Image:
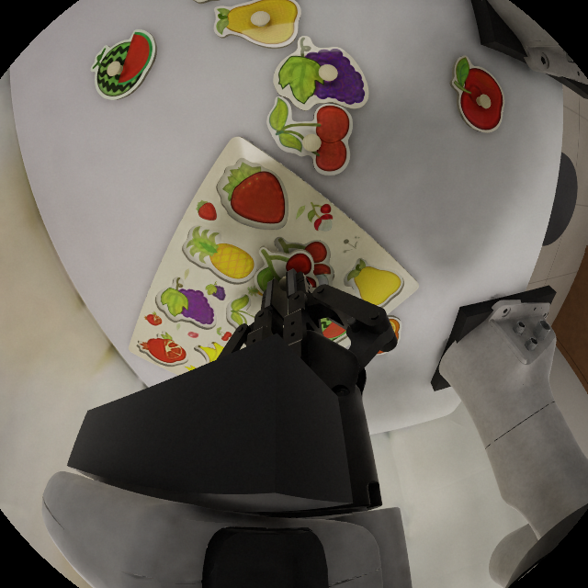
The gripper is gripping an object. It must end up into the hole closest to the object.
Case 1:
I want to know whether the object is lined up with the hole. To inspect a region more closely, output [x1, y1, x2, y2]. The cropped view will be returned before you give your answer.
[200, 180, 370, 350]
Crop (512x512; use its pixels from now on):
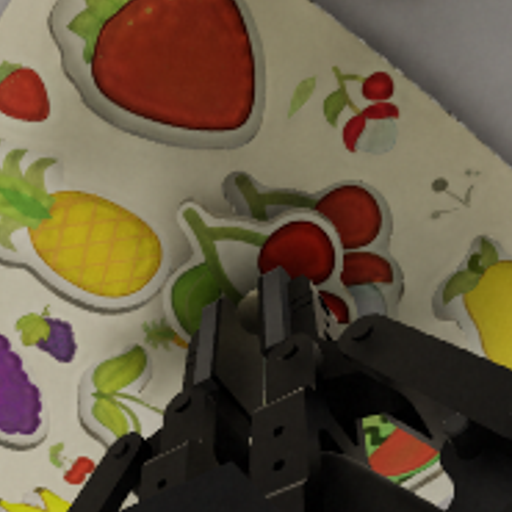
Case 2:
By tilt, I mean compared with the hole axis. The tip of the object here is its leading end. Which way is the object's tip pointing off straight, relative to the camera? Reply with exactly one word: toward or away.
away
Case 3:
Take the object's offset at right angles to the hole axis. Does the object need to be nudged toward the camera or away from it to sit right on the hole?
Toward it
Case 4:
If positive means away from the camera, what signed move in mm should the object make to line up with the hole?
-5.8 mm
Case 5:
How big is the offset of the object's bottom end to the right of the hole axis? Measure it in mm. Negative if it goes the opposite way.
-14.1
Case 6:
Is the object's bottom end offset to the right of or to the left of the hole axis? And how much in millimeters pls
14.1 mm left
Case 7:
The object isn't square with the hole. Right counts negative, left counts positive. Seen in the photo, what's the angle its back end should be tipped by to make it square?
-2.1°
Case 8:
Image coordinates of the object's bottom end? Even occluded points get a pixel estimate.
[261, 304]
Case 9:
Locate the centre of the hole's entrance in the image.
[307, 278]
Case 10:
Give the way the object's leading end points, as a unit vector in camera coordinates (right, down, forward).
[0.00, -0.55, 0.84]
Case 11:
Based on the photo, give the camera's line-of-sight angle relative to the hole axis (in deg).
32.1
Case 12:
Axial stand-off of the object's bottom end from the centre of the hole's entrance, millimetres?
3.6 mm
